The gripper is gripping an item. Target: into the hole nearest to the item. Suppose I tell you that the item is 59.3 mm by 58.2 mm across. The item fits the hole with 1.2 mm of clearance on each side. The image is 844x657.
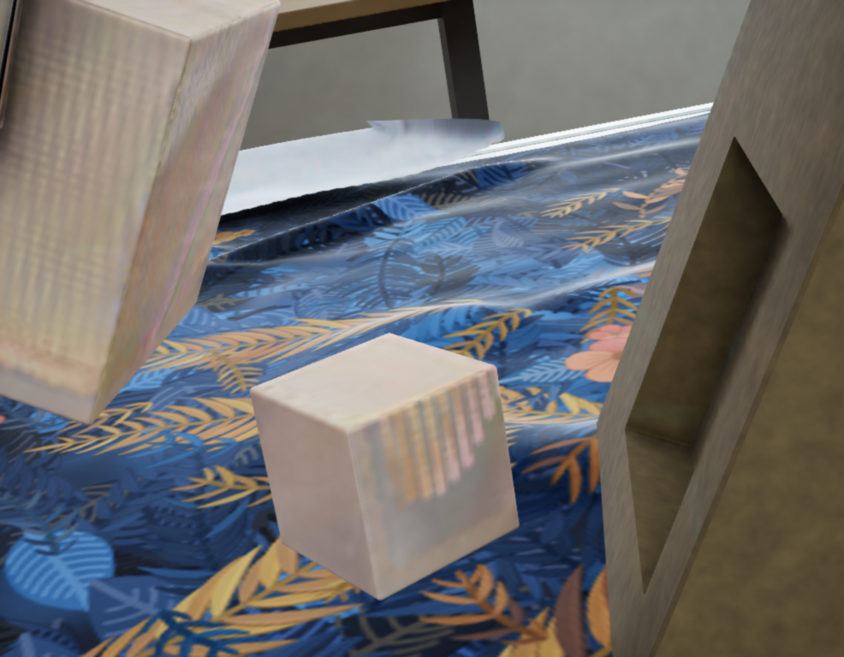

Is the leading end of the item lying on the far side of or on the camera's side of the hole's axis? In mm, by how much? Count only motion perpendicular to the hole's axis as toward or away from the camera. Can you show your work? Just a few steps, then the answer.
Leading end at (194, 195), hole at (692, 347)
Gap along the axis ≈ 84.2 mm
Pushed straight in, it lands at (707, 348)
Its miss has a component of 14.1 px towards the camera
Scale that way ≈ 1.32 px/mm
Offset = 14.1 / 1.32 = 10.7 mm
Answer: camera's side, 10.7 mm
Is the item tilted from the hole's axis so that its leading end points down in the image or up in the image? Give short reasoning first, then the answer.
Leading end at (194, 195)
30 mm back along its center line: (14, 133)
If it were straight, that would be at (12, 141)
The difference has a component of 8.0 px up in the image
At about 6.35 px/mm, that's 8.0 / 6.35 = 1.3 mm
Its rear end leans asin(1.3 / 30) = 2° that way, so its leading end points down in the image
Answer: down
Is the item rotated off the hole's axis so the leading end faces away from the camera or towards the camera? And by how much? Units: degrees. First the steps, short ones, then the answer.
If it were straight, the item would be seen about 101° from end-on
It's seen about 100° from end-on
Its rear end leans 101 - 100 = 1° towards the camera, so its leading end points away from the camera
Answer: away, 1°
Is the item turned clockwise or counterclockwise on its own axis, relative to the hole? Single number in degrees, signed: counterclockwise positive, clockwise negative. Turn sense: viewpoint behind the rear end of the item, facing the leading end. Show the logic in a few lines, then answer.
Across its leading end, its midline runs from (150, 358) to (243, 16)
Matched to the hole, that would run from (151, 357) to (242, 17)
So it's rolled about 1° counterclockwise
Answer: 1
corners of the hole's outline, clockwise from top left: (734, 135), (791, 229), (644, 596), (624, 428)
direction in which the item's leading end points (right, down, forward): [0.95, 0.33, 0.00]
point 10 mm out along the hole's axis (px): (634, 329)
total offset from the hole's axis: 10.7 mm
